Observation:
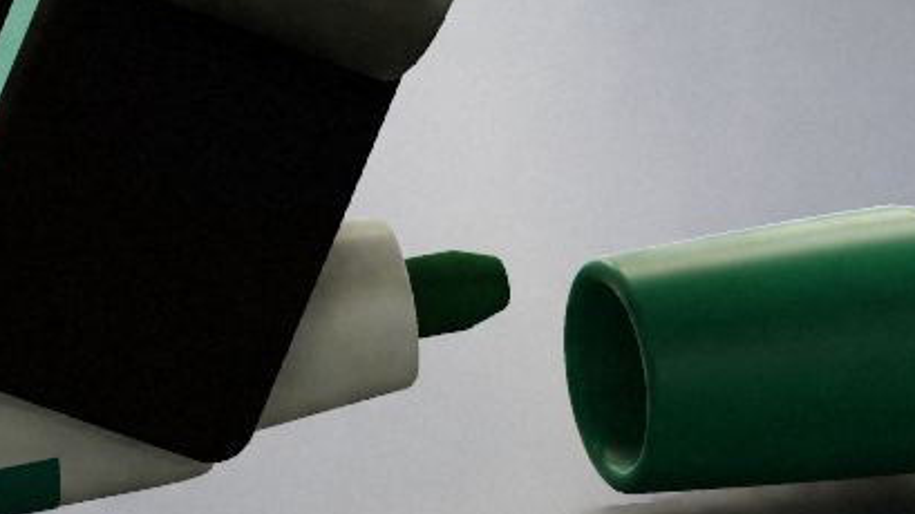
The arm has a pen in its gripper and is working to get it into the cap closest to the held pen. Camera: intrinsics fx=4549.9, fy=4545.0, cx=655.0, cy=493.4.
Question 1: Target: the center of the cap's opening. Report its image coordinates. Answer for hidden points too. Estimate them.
(608, 376)

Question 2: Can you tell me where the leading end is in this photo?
(505, 281)

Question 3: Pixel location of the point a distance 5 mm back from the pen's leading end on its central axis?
(429, 295)

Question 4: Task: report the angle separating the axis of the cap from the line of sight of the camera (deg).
70°

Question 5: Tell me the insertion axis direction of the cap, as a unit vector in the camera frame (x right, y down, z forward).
[0.93, -0.15, 0.35]

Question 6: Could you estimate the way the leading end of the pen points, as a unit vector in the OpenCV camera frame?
[0.95, -0.19, 0.23]

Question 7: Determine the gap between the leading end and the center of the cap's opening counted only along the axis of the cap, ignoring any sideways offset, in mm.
8.4 mm

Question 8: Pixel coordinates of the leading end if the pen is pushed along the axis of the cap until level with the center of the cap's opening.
(627, 264)

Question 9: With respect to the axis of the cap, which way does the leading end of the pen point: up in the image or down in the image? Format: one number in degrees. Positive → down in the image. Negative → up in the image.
-2

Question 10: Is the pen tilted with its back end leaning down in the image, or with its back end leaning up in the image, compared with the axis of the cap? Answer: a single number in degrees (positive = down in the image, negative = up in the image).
2

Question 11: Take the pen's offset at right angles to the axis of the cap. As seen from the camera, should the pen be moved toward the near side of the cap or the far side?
far

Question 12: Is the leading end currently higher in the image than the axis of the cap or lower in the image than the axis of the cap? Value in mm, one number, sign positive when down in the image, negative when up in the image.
-7.0

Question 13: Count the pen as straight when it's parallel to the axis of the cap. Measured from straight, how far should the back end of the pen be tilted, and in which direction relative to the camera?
7°, toward the camera

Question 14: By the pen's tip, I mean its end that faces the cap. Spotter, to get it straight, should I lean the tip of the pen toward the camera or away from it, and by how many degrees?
Away from the camera, 7°
